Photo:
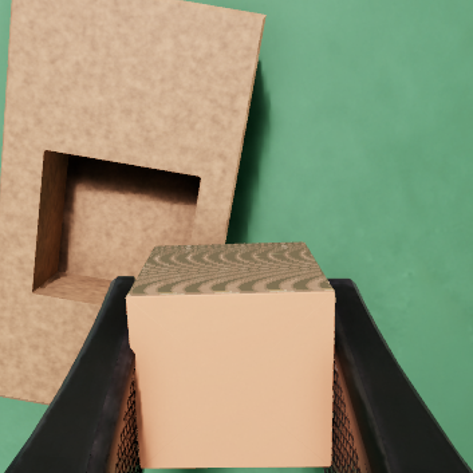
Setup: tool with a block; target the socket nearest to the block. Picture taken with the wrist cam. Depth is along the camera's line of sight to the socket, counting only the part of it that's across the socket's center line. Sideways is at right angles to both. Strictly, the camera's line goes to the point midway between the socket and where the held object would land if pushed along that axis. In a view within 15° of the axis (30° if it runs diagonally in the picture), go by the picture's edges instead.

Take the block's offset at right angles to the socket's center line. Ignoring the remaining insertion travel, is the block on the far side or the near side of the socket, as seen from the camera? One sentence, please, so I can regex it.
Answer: It is on the far side.
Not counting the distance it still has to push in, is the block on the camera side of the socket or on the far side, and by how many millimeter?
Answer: On the far side, 2 mm.
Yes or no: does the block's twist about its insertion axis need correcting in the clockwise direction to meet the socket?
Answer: Yes
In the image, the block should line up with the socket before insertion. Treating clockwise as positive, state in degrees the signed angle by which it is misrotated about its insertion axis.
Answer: -12°
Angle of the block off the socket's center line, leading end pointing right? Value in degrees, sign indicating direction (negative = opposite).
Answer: -1
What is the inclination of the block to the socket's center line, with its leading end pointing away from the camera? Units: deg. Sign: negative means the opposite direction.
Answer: 0
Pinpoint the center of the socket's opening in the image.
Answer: (113, 237)
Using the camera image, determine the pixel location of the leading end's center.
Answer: (231, 311)
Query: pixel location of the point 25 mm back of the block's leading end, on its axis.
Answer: (232, 370)
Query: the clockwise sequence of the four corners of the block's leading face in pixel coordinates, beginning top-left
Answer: (154, 245), (305, 241), (304, 373), (163, 376)
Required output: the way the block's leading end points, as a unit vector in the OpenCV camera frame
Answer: [0.04, -0.24, 0.97]
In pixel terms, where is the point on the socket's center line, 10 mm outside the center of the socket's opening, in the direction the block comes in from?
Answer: (102, 248)
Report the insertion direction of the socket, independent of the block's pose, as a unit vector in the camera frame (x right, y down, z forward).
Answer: [0.04, -0.24, 0.97]
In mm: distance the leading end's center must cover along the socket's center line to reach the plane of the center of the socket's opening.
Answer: 11 mm
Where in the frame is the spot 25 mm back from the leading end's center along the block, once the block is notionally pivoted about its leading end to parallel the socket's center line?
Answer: (230, 370)
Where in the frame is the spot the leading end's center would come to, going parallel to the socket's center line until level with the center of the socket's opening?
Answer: (231, 292)
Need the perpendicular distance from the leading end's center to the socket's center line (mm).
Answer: 30 mm
